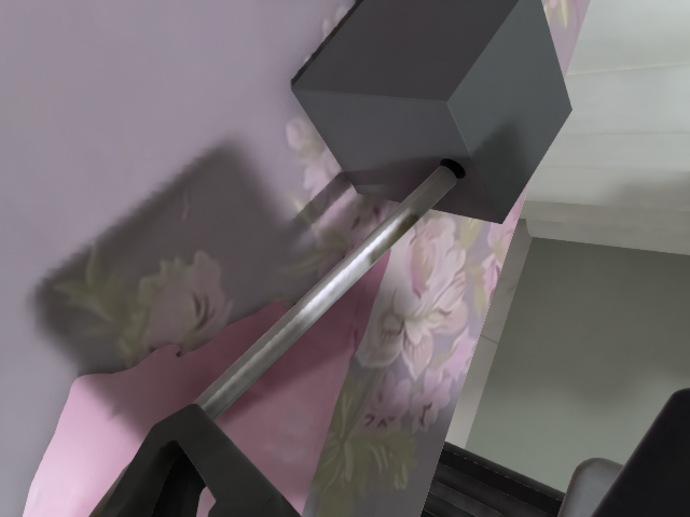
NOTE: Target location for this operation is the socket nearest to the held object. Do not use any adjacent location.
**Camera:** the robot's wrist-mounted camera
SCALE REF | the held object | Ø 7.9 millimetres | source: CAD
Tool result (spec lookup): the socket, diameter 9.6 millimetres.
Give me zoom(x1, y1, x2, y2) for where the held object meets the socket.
zoom(380, 140, 490, 250)
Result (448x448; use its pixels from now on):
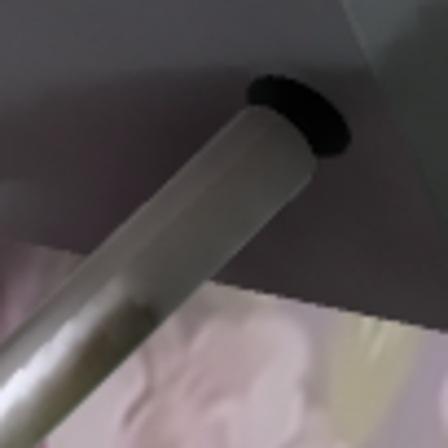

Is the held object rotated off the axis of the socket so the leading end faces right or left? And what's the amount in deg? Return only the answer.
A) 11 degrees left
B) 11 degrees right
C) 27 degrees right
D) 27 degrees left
B

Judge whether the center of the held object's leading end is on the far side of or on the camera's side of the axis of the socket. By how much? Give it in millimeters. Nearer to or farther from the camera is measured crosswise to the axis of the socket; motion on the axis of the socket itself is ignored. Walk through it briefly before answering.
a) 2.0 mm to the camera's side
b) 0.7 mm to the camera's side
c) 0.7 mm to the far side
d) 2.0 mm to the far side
Leading end at (278, 142), socket at (298, 116)
Gap along the axis ≈ 1.9 mm
Pushed straight in, it lands at (290, 126)
Its miss has a component of 12.6 px away from the camera
Scale that way ≈ 6.31 px/mm
Offset = 12.6 / 6.31 = 2.0 mm
Answer: d

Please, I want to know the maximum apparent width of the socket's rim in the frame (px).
117

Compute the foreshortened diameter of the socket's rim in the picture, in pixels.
61

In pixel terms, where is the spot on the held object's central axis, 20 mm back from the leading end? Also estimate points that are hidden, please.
(119, 297)

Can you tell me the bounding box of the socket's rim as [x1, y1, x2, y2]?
[246, 74, 350, 157]

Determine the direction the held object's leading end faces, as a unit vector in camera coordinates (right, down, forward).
[0.69, -0.66, 0.32]

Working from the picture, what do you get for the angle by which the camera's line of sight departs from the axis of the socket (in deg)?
59

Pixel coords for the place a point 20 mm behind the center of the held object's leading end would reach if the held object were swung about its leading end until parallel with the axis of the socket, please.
(155, 326)
